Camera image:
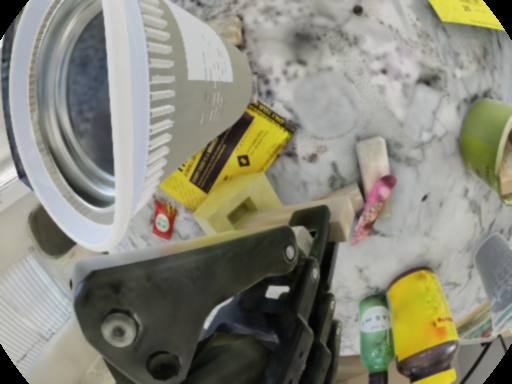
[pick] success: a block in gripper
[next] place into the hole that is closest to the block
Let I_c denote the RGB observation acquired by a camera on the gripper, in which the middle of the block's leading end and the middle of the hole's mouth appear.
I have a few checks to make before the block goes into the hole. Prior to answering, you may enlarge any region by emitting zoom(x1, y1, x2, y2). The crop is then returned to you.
zoom(180, 150, 380, 350)
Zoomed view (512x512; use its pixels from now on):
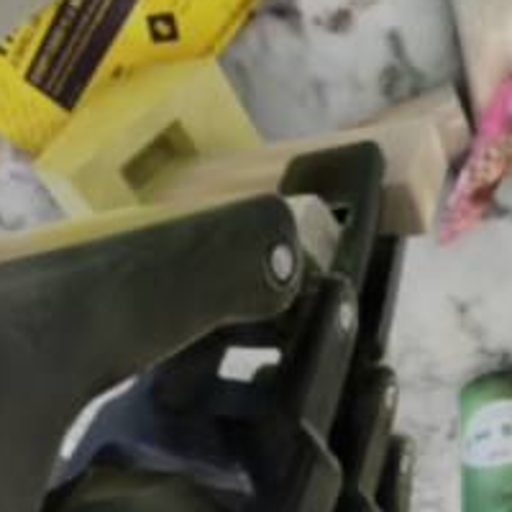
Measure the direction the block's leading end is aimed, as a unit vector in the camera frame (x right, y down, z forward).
[-0.71, 0.18, 0.68]
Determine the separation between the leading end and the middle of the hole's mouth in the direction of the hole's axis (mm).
5
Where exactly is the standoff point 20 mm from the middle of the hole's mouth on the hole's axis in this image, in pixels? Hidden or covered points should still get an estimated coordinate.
(198, 168)
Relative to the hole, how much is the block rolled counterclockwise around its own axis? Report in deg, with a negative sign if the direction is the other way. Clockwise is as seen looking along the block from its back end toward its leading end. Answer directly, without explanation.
-3
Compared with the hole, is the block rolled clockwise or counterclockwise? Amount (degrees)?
3° clockwise
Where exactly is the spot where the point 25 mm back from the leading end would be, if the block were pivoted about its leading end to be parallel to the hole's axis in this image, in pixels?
(233, 211)
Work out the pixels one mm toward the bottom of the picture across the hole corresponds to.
3.3
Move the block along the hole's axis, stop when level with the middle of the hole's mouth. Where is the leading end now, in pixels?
(172, 196)
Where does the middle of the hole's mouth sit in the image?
(161, 162)
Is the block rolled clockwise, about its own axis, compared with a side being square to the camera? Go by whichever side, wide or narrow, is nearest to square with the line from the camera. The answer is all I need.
No
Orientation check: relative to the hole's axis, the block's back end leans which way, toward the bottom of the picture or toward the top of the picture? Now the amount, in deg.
12° up
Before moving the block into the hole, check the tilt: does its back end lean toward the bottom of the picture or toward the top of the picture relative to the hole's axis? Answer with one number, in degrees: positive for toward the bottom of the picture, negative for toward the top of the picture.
-12
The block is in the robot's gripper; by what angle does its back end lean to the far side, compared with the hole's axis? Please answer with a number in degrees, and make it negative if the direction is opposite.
10
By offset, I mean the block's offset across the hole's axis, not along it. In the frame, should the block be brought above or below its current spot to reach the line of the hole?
Above
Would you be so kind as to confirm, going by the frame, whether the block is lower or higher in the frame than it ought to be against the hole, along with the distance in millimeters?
Lower, 9 mm
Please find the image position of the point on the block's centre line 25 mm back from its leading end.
(247, 193)
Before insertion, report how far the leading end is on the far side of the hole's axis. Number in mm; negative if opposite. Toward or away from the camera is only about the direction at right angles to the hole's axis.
6
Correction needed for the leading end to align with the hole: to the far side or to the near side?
Near side
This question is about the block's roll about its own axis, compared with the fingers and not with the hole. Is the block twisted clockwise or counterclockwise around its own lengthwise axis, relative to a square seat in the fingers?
Clockwise
